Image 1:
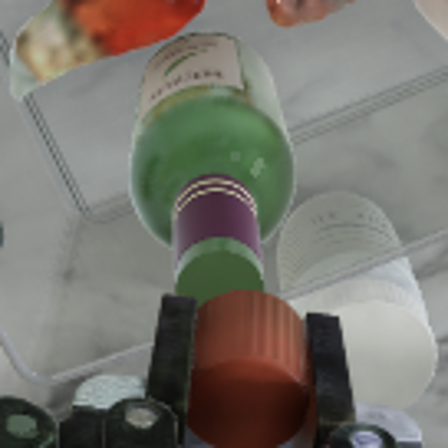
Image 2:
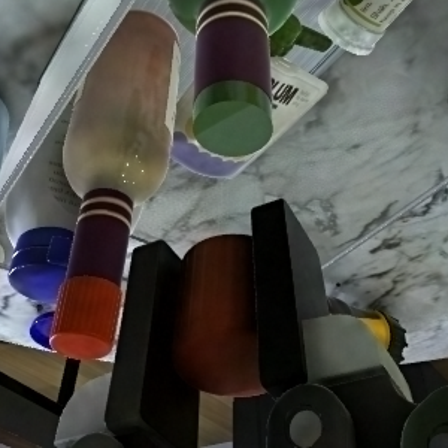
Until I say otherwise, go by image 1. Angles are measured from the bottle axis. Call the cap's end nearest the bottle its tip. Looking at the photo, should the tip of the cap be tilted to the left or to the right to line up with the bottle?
To the left.
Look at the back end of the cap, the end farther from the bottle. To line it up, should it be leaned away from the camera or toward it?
Toward it
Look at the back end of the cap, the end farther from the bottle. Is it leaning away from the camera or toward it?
Away
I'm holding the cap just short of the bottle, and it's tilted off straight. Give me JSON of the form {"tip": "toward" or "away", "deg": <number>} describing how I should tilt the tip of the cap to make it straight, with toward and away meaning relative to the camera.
{"tip": "away", "deg": 7}
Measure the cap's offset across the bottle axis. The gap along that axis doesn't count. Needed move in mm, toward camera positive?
-6.5 mm
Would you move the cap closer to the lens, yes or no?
No
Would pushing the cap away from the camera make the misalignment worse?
No
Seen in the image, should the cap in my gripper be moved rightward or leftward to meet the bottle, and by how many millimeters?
Leftward, 4.6 mm
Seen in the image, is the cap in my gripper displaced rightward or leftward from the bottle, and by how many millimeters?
Rightward, 4.6 mm
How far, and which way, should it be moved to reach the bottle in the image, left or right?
4.6 mm left
